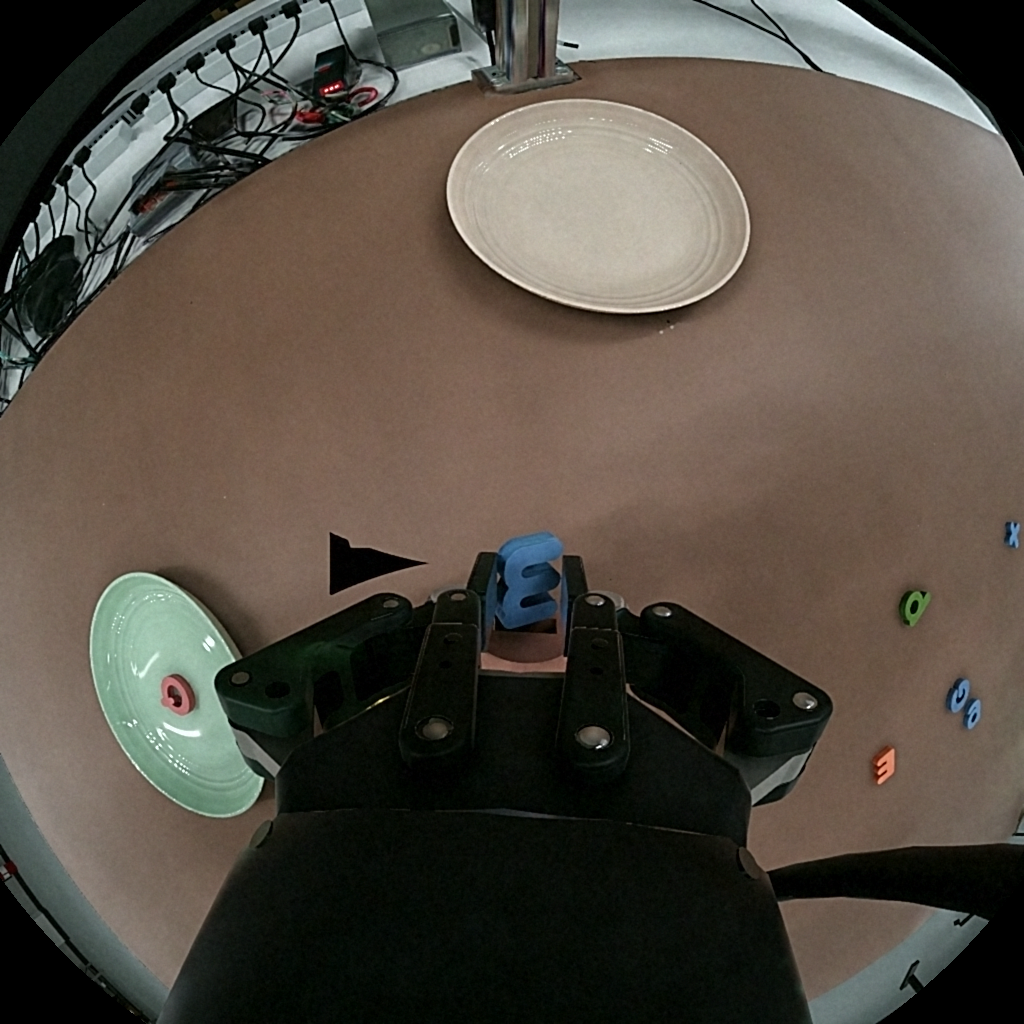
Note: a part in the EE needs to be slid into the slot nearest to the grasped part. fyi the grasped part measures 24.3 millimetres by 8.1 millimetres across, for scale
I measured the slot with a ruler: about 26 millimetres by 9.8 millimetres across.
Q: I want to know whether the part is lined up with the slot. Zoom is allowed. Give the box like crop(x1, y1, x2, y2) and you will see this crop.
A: crop(440, 520, 580, 660)
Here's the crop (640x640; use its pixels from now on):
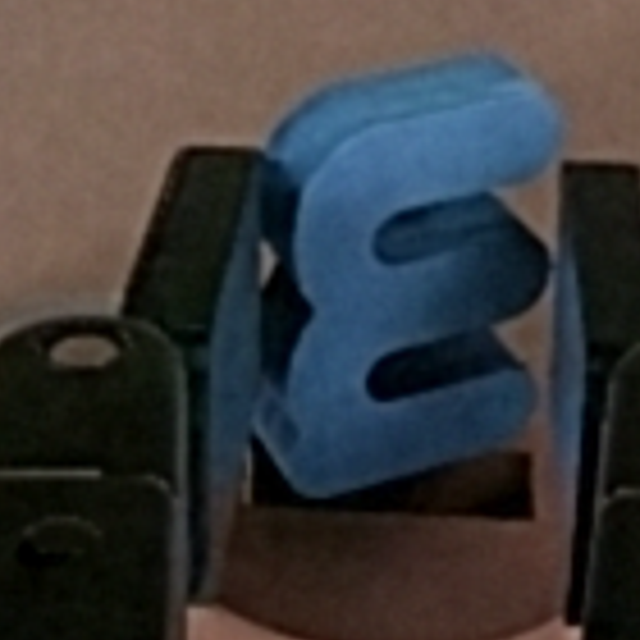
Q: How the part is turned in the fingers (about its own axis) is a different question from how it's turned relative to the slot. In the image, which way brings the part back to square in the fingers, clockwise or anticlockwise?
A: clockwise
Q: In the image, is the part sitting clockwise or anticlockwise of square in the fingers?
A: anticlockwise
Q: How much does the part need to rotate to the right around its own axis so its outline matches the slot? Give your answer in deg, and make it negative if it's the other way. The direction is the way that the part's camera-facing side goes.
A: -28
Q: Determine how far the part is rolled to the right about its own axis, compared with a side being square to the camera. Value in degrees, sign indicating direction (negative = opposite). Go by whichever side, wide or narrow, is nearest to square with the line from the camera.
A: 28
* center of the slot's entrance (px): (390, 477)
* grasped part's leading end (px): (392, 450)
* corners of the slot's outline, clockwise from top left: (251, 434), (532, 451), (535, 521), (241, 503)
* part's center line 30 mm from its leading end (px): (411, 160)
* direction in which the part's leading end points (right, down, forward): [-0.03, 0.91, 0.42]
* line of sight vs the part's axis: 51°
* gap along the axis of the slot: 4 mm
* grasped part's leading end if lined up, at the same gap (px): (392, 445)
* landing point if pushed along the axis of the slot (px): (390, 482)
